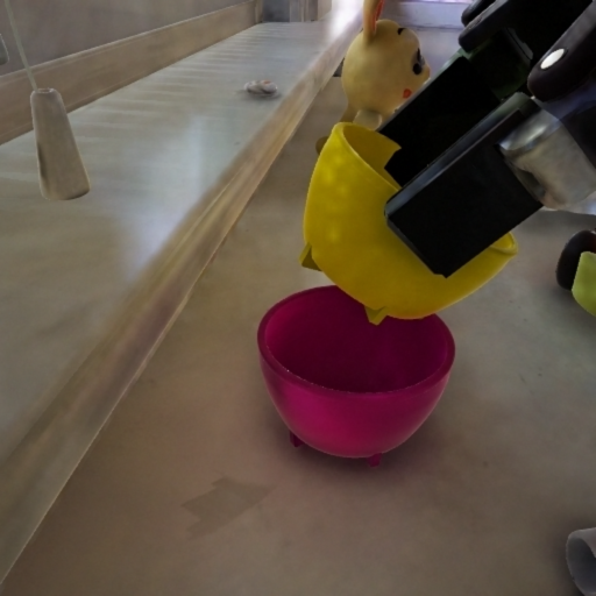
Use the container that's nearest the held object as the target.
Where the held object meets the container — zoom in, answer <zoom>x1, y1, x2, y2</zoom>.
<zoom>170, 170, 490, 490</zoom>
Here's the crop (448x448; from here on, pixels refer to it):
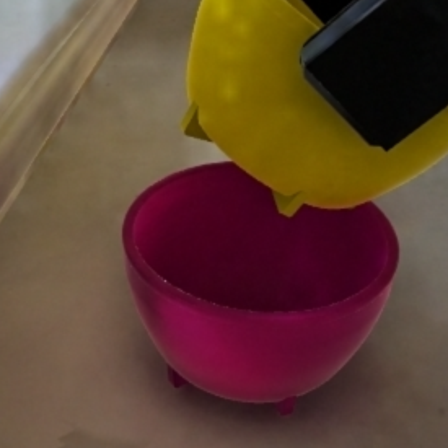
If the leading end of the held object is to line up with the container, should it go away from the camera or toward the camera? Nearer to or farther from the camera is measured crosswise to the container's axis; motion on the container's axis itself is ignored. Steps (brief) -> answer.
Leading end at (263, 153), container at (259, 227)
Gap along the axis ≈ 14.9 mm
Pushed straight in, it lands at (258, 212)
Its miss has a component of 15.6 px away from the camera
Scale that way ≈ 2.56 px/mm
Offset = 15.6 / 2.56 = 6.1 mm
Answer: toward
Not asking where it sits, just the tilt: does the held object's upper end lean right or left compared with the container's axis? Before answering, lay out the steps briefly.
Leading end at (263, 153)
10 mm back along its center line: (290, 116)
If it were straight, that would be at (267, 110)
The difference has a component of 23.3 px right
At about 4.9 px/mm, that's 23.3 / 4.9 = 4.8 mm
Its upper end leans asin(4.8 / 10) = 29° that way, so its leading end points left
Answer: right
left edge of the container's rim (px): (134, 215)
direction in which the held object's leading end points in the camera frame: [-0.50, 0.74, 0.45]
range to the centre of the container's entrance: 17.3 cm
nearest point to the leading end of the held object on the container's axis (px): (265, 168)
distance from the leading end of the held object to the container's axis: 6.1 mm
